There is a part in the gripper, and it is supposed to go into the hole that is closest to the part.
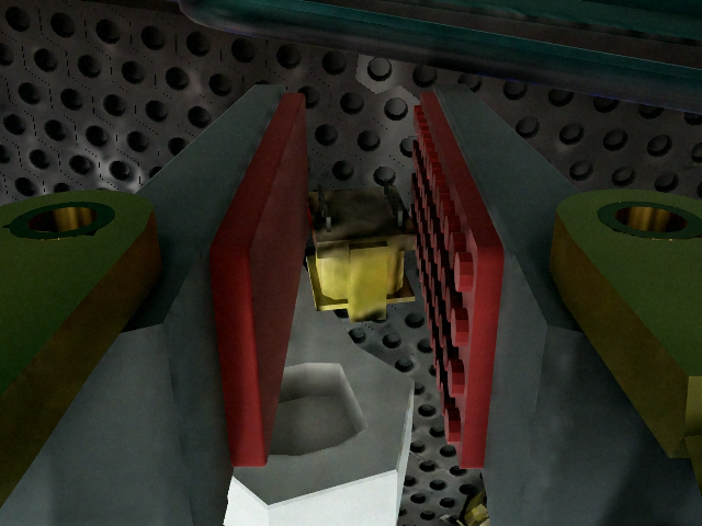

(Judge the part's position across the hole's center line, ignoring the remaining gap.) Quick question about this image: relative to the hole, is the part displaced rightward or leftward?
It's displaced rightward.
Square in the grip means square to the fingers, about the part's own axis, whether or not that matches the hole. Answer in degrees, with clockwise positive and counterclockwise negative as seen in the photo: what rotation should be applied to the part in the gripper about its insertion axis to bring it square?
+10°
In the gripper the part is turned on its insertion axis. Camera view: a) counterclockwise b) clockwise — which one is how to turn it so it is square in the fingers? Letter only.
b
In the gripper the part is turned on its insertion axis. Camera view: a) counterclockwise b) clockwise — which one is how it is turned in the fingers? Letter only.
a
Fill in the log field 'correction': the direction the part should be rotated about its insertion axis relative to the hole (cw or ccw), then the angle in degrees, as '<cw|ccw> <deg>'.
ccw 9
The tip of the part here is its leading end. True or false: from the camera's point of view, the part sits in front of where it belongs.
True
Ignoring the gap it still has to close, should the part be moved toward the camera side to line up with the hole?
No
